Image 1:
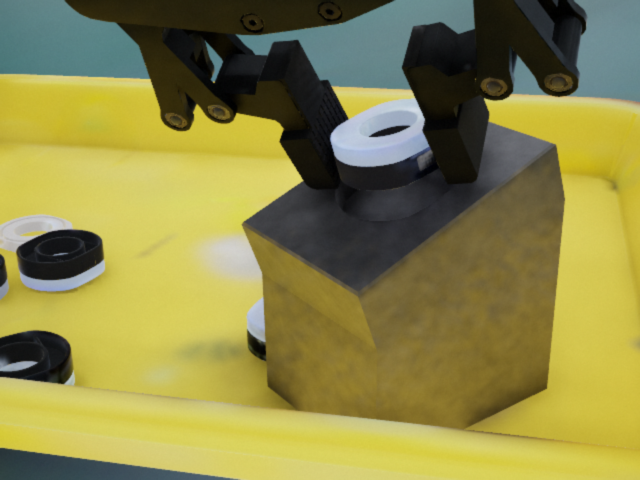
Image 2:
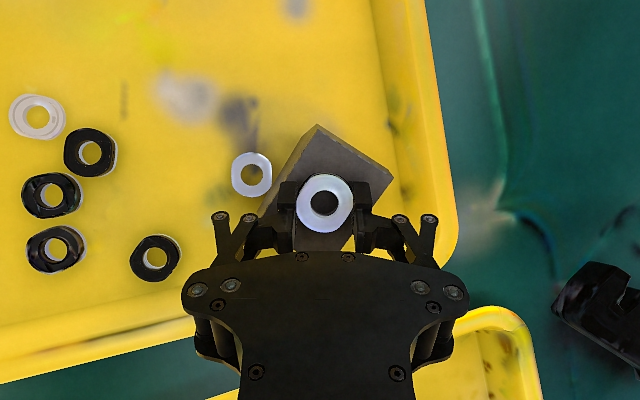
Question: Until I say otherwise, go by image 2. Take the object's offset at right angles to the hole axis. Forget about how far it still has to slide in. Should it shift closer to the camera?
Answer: No

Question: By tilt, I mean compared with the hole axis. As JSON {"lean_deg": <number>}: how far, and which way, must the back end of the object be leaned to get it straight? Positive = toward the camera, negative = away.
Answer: {"lean_deg": -8}

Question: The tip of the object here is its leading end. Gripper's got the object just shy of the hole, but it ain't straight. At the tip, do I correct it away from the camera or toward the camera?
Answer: Toward
